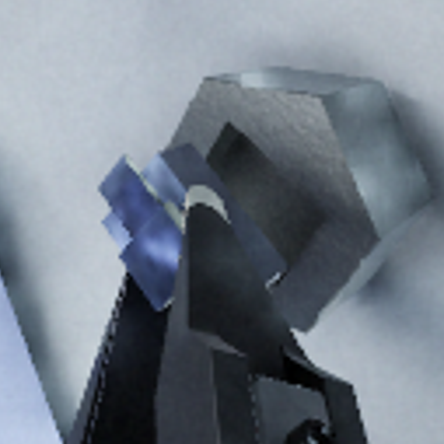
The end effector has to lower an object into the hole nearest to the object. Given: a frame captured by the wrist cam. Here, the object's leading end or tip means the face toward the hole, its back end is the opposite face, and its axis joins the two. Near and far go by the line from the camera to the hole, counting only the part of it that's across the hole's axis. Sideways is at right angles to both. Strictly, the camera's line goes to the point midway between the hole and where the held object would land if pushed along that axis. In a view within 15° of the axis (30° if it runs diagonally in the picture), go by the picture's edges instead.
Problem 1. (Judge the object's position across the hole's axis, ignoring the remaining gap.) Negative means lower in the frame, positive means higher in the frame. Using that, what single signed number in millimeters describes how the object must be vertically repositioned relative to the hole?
+1.9 mm

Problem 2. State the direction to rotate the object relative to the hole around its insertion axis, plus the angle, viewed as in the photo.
counterclockwise, 9°

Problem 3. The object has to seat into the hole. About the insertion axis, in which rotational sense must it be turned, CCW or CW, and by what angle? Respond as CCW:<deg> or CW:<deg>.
CCW:9

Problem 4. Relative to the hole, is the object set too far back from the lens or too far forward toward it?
Too far forward toward the lens, 2.2 mm.
